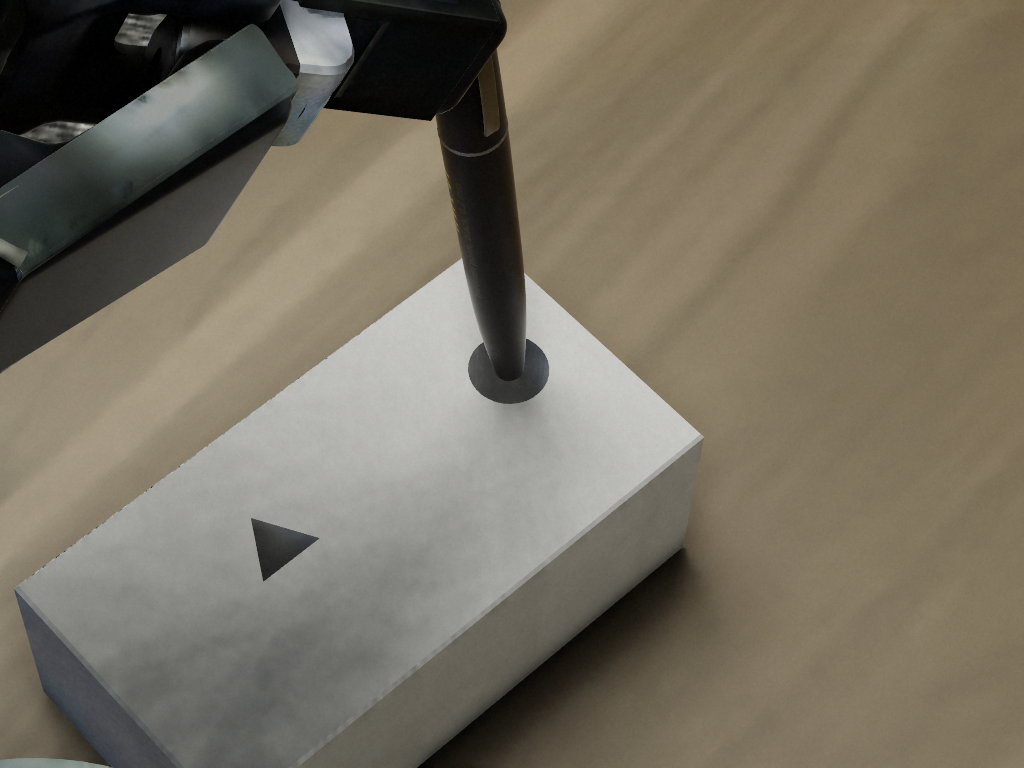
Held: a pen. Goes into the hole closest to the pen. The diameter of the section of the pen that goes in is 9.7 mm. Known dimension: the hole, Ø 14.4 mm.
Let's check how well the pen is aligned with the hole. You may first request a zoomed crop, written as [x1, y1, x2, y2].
[400, 250, 630, 480]
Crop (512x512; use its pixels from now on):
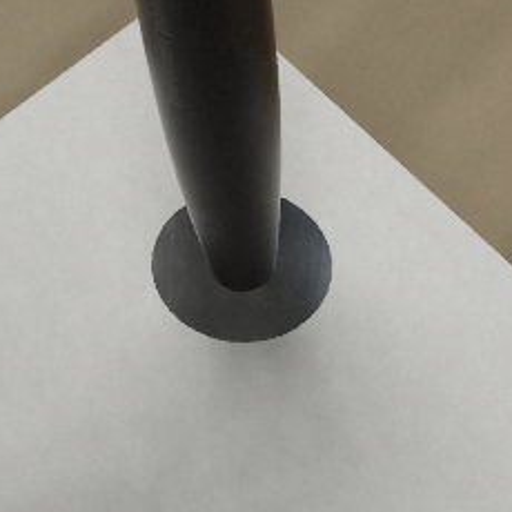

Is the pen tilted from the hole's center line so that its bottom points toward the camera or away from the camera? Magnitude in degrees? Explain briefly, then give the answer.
If it were straight, the pen would be seen about 32° from end-on
It's seen about 30° from end-on
Its back end leans 32 - 30 = 2° toward the camera, so its bottom points away from the camera
So: 2 deg away

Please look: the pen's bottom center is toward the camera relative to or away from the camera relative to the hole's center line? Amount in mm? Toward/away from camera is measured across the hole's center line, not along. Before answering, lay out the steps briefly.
Bottom at (243, 263), hole at (242, 265)
Gap along the axis ≈ 0.3 mm
Pushed straight in, it lands at (243, 265)
Its miss has a component of 0.5 px toward the camera
Scale that way ≈ 10.64 px/mm
Offset = 0.5 / 10.64 = 0.0 mm
So: 0.0 mm

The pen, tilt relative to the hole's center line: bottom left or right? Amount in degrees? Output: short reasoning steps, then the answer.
Bottom at (243, 263)
30 mm back along its center line: (213, 63)
If it were straight, that would be at (256, 52)
The difference has a component of 42.6 px left
At about 13.31 px/mm, that's 42.6 / 13.31 = 3.2 mm
Its back end leans asin(3.2 / 30) = 6° that way, so its bottom points right
So: 6 deg right

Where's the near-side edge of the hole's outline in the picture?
(237, 342)

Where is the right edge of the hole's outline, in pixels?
(332, 270)

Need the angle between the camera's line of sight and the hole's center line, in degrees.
32

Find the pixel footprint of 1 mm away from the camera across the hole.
10.6

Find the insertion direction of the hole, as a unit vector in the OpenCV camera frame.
[-0.03, 0.52, 0.85]

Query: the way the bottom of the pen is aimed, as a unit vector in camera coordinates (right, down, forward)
[0.07, 0.49, 0.87]
